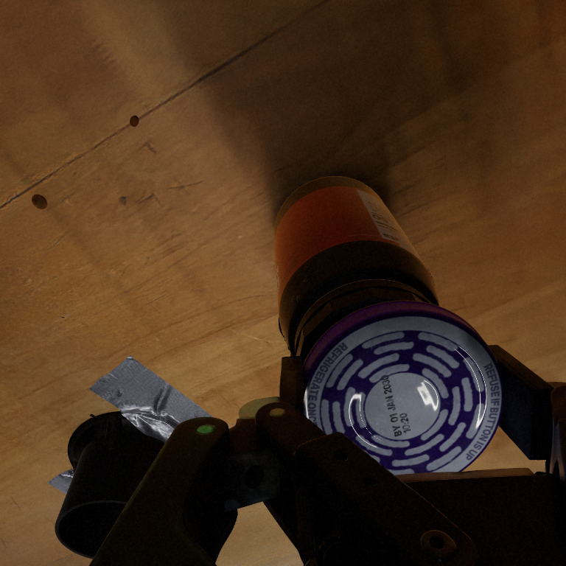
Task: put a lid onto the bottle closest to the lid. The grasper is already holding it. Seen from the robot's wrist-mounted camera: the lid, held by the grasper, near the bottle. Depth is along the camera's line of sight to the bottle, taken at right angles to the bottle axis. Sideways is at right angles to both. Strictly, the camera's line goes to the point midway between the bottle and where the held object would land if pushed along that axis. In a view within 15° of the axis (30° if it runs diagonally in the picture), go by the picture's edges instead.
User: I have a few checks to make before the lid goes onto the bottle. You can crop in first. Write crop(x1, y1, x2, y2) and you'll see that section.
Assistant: crop(260, 220, 550, 510)
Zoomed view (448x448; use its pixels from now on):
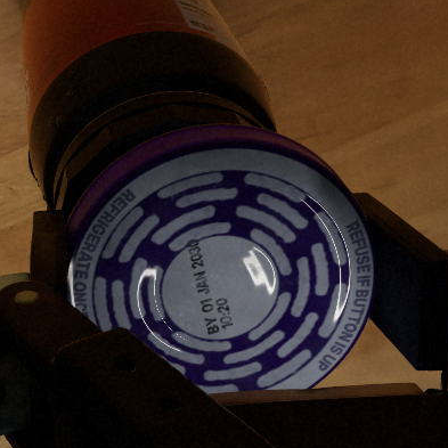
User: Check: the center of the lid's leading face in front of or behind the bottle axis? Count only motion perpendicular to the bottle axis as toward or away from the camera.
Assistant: in front
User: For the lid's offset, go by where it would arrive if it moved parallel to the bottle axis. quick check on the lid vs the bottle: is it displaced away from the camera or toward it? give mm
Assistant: toward the camera, 4.3 mm
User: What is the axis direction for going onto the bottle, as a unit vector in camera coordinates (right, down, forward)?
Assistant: [-0.04, -0.50, 0.86]
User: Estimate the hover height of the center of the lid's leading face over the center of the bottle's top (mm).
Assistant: 22.1 mm
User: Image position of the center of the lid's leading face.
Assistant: (209, 268)
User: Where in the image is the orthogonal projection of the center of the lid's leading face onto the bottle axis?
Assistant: (198, 286)
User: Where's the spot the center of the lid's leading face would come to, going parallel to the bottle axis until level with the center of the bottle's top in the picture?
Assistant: (186, 203)
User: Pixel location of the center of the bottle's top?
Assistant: (176, 220)
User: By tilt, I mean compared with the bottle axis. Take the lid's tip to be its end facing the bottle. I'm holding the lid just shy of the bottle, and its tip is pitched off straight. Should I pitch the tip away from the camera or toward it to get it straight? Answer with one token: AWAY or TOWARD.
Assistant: TOWARD
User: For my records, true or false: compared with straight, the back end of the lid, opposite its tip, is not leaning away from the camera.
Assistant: True
